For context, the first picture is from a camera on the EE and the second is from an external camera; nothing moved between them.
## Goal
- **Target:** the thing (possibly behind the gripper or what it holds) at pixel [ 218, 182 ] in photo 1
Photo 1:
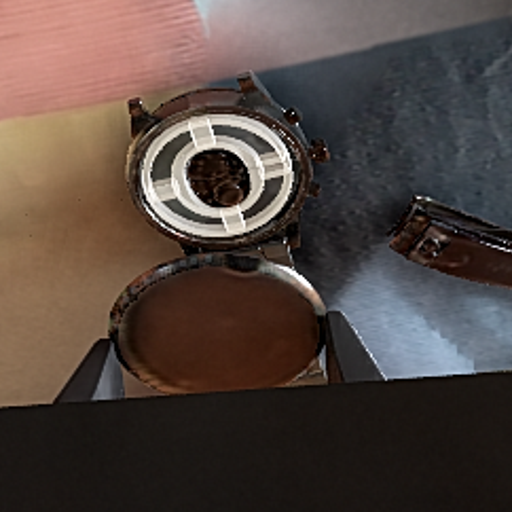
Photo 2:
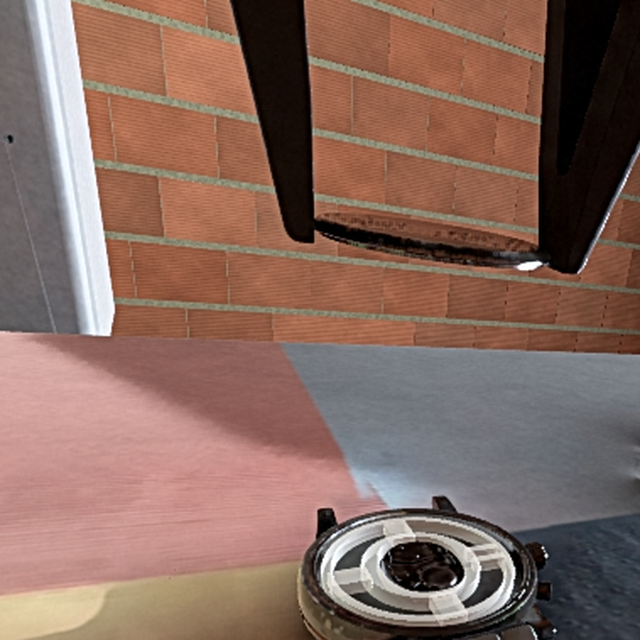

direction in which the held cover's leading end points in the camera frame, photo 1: [-0.07, -0.61, 0.79]
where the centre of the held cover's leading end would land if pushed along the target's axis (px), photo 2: [416, 533]
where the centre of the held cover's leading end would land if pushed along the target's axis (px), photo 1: [216, 147]
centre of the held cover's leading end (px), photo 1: [219, 328]

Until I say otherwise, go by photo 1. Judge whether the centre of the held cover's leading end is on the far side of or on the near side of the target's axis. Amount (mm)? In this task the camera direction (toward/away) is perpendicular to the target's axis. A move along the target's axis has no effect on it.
10.3 mm to the near side

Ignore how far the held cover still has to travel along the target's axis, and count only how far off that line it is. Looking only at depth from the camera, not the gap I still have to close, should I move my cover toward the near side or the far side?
Toward the far side.
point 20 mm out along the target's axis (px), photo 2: [429, 466]
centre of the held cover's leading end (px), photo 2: [436, 246]
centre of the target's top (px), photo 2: [422, 561]
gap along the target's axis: 56.0 mm
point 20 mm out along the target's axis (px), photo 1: [219, 238]

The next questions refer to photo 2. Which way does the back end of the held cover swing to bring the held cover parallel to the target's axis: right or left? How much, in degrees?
1° right

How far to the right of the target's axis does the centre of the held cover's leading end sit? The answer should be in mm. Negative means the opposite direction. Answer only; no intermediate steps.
-1.5

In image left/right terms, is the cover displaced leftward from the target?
Yes
